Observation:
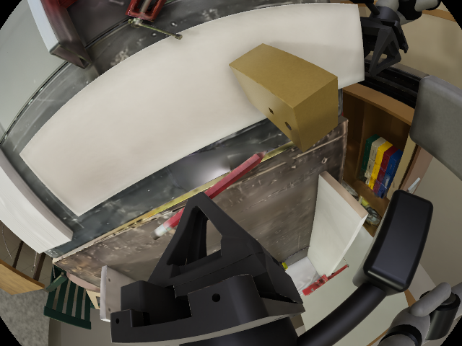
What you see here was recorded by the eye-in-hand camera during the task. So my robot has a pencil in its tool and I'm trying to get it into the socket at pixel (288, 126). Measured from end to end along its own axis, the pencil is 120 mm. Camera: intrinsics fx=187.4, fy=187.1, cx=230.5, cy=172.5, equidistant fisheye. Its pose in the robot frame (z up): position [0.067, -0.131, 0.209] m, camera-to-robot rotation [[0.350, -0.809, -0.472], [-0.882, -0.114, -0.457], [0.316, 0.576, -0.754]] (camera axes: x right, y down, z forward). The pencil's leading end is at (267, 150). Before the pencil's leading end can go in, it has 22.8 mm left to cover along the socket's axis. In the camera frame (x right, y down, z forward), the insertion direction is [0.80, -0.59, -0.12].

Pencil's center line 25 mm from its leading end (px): (243, 169)
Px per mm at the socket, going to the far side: 0.4
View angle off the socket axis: 74.2 degrees
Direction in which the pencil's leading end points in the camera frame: [0.80, -0.60, 0.03]
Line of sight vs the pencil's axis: 74.9 degrees
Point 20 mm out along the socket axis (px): (267, 141)
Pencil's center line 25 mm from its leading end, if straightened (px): (242, 168)
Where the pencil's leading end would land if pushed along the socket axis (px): (290, 133)

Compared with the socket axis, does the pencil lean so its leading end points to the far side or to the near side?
Far side

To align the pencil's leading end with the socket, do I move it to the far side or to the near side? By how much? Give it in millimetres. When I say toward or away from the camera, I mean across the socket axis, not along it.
Can't tell exactly from this view: probably between 19.0 mm to the near side and 7.0 mm to the near side. A closer look or another angle would help.

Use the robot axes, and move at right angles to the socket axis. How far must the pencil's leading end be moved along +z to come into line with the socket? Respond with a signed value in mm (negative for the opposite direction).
+3.6

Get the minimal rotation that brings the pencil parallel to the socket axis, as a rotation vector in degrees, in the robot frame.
[-4, -6, 5]

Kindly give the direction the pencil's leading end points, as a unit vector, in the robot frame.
[0.75, -0.65, -0.12]
